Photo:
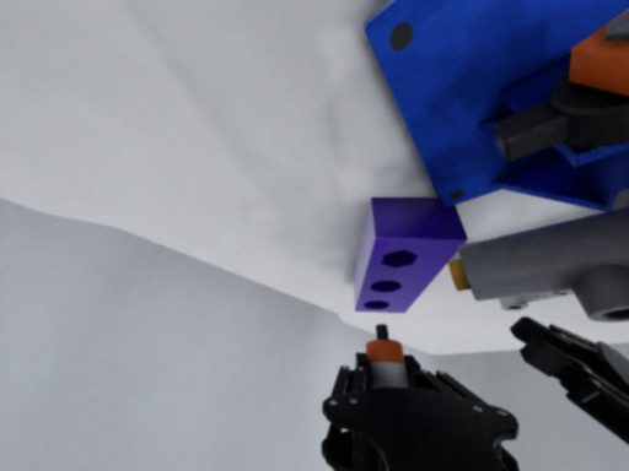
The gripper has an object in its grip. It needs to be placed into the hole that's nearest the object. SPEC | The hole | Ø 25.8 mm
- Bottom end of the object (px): (381, 325)
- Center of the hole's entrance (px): (385, 286)
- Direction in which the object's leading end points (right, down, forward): [0.05, -0.81, 0.58]
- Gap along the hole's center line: 31.8 mm
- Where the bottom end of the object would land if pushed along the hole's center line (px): (377, 287)

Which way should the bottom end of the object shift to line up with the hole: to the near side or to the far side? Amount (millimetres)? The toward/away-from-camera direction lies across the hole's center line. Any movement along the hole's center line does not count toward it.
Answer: Unclear from this view: somewhere between 10.0 mm to the near side and 2.0 mm to the far side. A closer look or another angle would help.
